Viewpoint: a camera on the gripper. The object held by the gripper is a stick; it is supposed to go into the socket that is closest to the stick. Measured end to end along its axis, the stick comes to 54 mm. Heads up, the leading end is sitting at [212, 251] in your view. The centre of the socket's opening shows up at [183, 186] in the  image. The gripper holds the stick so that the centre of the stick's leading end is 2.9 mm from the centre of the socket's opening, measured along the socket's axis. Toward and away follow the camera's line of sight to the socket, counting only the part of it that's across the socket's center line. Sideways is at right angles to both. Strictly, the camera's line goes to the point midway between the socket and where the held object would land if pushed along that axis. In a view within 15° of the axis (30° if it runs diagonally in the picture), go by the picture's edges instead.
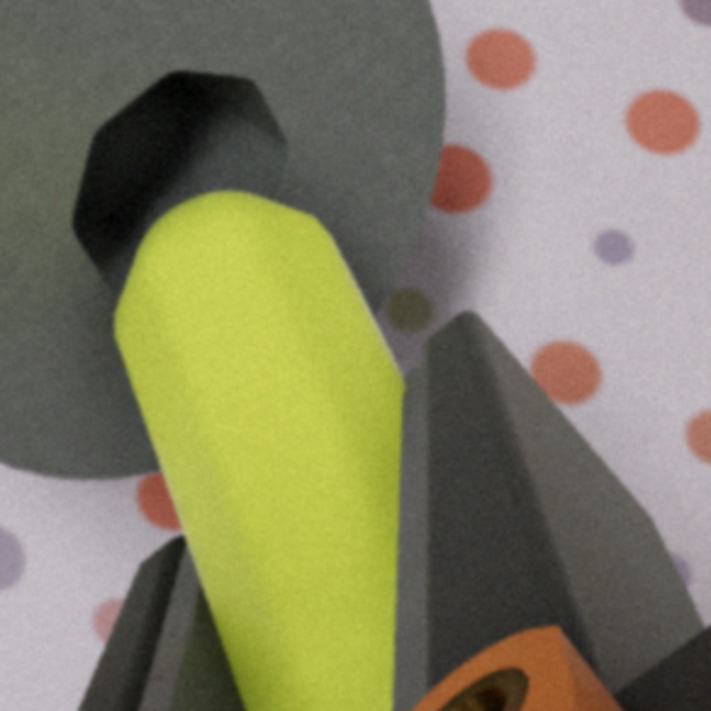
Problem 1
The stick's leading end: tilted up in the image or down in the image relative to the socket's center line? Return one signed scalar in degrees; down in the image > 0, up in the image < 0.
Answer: -19
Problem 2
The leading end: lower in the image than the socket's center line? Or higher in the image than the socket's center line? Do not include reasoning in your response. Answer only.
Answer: Lower
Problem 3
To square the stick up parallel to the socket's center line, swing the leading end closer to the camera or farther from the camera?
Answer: Closer
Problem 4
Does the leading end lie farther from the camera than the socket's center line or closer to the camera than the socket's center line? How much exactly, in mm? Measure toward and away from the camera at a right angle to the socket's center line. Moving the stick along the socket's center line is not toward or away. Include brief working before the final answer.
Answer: Leading end at [212, 251], socket at [183, 186]
Gap along the axis ≈ 2.9 mm
Pushed straight in, it lands at [192, 237]
Its miss has a component of 38.2 px farther from the camera
Scale that way ≈ 9.7 px/mm
Offset = 38.2 / 9.7 = 3.9 mm
Final answer: 3.9 mm farther
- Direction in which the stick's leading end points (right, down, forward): [-0.28, -0.59, 0.76]
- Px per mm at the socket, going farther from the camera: 9.9
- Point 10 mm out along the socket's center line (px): [251, 234]
